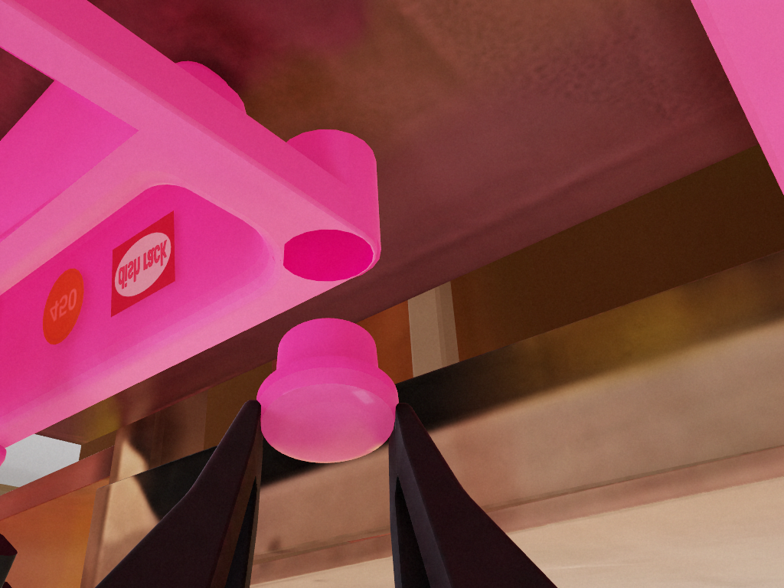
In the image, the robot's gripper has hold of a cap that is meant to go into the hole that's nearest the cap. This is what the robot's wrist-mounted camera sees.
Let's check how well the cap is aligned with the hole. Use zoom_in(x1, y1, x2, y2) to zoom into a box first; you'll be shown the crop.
zoom_in(90, 128, 550, 588)
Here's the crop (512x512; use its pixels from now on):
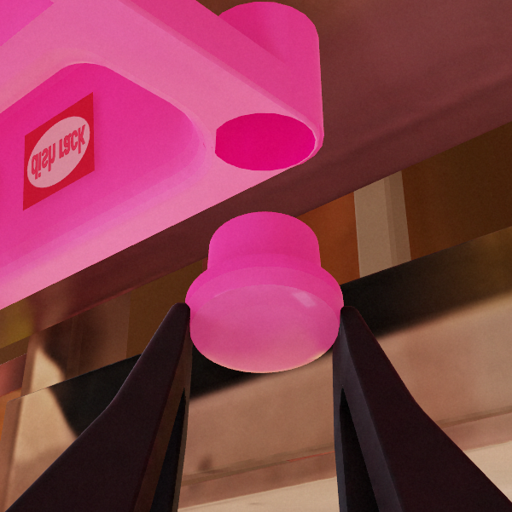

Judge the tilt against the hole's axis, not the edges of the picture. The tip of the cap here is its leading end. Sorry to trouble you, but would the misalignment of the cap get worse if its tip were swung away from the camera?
Yes

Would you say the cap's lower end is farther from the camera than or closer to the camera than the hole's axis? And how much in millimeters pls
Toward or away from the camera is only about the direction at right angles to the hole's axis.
7.1 mm closer

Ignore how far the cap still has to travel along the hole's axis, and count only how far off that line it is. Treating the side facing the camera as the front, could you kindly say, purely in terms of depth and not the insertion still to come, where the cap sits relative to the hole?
In front of it

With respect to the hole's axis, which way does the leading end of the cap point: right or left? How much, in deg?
0 degrees
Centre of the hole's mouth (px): (263, 143)
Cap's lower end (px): (264, 249)
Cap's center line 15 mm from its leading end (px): (264, 309)
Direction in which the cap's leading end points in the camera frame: [-0.07, -0.69, 0.72]
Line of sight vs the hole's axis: 56 degrees
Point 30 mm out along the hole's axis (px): (263, 261)
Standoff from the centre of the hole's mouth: 30.8 mm
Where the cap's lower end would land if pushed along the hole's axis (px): (263, 125)
